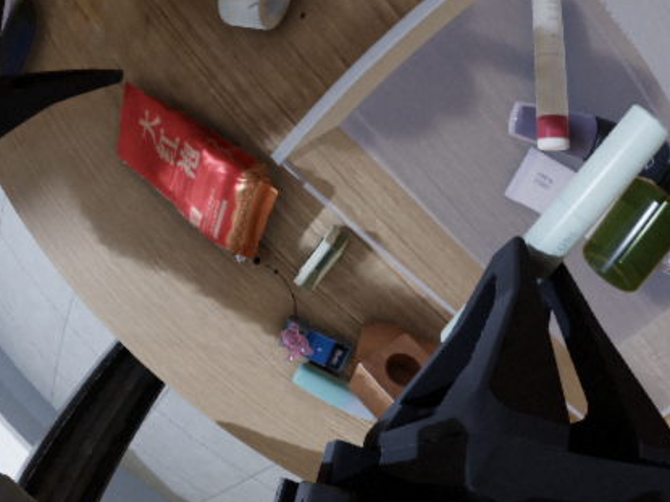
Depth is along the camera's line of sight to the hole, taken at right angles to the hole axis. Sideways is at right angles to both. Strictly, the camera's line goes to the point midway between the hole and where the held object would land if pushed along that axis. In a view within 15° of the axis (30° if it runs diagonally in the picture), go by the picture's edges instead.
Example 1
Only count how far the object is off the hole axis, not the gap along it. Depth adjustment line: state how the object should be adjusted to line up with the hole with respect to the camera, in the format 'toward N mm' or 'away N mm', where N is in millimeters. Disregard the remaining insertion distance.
away 16.8 mm
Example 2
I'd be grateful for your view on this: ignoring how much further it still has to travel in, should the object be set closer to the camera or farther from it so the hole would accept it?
farther
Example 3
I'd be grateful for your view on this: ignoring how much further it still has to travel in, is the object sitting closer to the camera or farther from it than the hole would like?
closer
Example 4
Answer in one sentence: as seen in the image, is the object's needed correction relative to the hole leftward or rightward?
Its needed correction is leftward.
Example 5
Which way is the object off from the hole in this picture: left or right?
right
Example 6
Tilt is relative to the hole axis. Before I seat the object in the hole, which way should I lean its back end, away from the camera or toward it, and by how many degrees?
Toward the camera, by 7 degrees.
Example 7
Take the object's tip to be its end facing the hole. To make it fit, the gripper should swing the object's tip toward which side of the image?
Right
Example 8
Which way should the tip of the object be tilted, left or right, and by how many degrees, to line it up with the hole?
Right, 4 degrees
